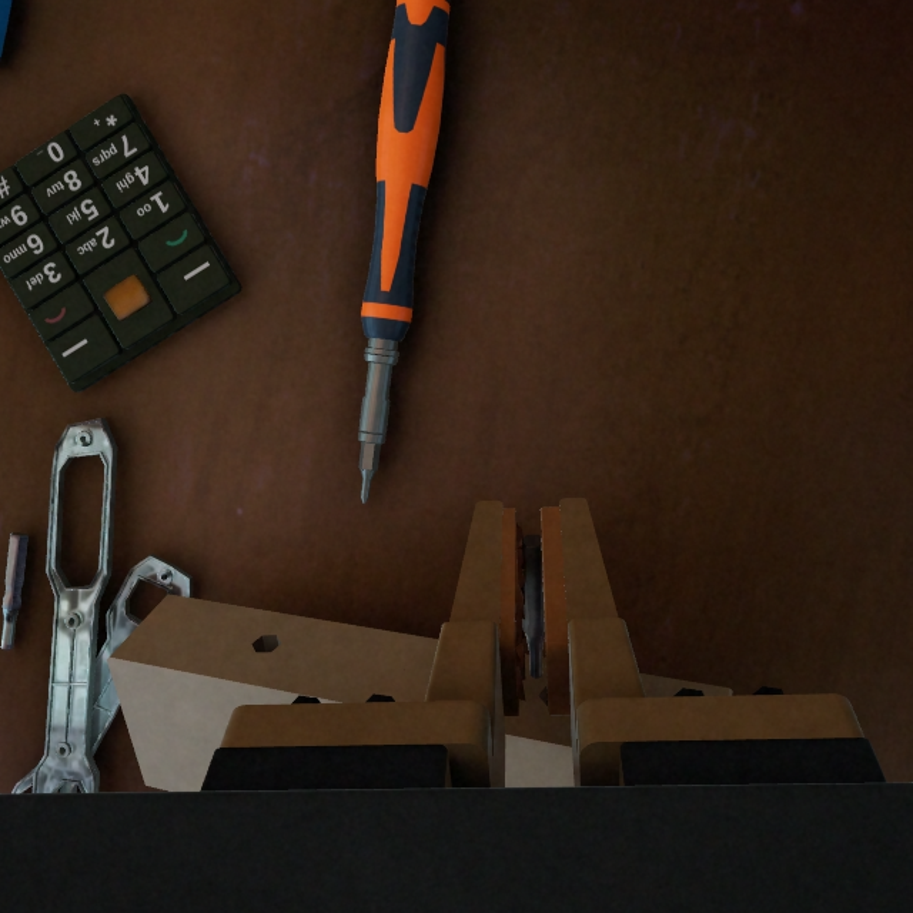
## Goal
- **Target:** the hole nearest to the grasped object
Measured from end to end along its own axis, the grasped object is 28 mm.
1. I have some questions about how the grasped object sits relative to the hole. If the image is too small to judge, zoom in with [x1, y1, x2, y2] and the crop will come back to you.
[390, 490, 640, 740]
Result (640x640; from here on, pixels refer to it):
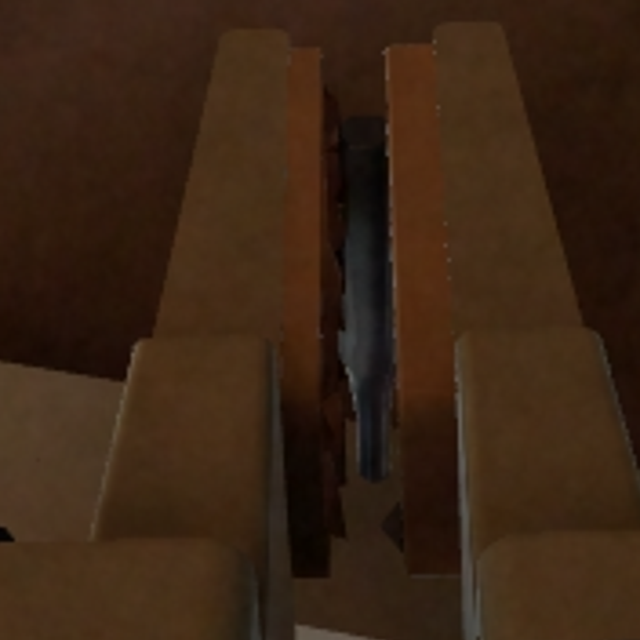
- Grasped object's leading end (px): (374, 475)
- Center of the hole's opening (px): (421, 525)
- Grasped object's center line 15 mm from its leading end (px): (369, 297)
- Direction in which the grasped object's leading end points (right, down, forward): [0.06, 0.88, 0.48]
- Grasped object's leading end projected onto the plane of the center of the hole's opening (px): (376, 506)
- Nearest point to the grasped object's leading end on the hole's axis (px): (420, 493)
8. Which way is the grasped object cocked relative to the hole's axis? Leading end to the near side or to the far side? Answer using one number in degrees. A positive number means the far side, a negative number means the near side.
-0.6
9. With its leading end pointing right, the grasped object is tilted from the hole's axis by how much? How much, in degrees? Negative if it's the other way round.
-0.4
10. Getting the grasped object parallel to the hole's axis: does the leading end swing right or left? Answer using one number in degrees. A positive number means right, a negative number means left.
0.4
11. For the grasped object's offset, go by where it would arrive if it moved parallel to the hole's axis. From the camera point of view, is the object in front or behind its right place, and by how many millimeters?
Behind, 1.9 mm
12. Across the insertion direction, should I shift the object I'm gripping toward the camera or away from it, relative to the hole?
I should shift it toward the camera.
